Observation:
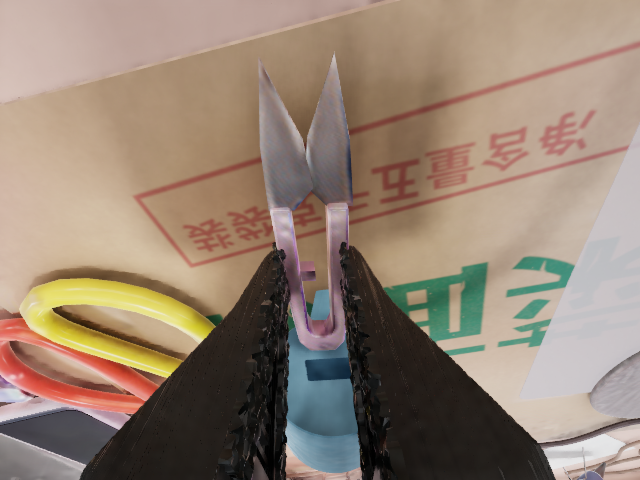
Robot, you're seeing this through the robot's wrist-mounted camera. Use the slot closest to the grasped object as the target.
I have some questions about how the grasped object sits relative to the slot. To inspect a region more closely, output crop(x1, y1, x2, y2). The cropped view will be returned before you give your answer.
crop(240, 180, 450, 390)
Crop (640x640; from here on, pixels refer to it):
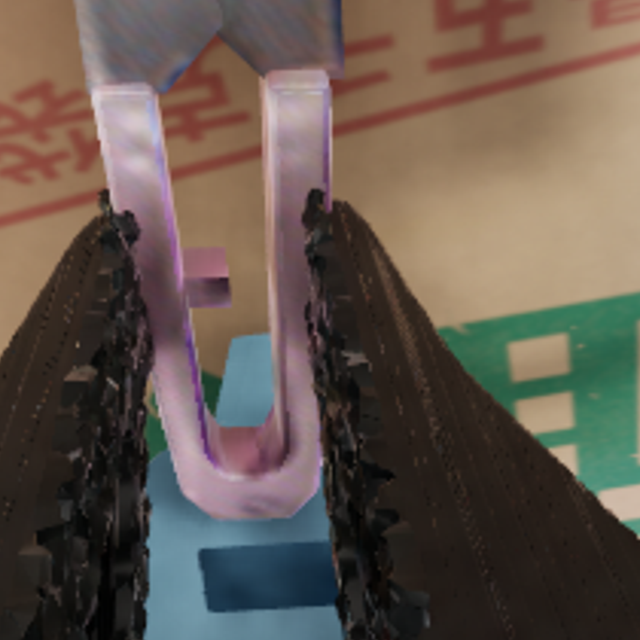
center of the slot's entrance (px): [280, 575]
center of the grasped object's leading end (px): [249, 495]
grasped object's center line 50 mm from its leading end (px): [223, 223]
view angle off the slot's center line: 27 deg
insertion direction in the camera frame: [0.04, 0.72, 0.70]
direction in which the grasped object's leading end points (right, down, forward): [0.06, 0.73, 0.68]

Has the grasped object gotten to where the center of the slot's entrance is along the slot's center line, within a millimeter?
yes
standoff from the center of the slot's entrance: 0.4 mm
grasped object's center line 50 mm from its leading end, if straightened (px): [230, 229]

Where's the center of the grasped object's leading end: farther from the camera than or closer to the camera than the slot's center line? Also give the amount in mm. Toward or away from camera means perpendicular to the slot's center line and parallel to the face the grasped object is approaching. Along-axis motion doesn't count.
farther, 11.2 mm

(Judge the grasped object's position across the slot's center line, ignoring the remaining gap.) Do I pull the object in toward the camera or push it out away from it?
Pull it in toward the camera, 11.2 mm.

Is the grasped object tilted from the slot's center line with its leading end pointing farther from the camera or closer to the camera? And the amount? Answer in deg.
closer, 1 deg

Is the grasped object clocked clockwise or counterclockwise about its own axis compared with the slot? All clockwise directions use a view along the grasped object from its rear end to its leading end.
clockwise

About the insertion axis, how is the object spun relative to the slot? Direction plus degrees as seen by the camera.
CW 2°

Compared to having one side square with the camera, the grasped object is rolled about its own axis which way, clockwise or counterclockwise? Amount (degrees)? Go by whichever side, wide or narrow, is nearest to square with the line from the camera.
clockwise, 5 deg
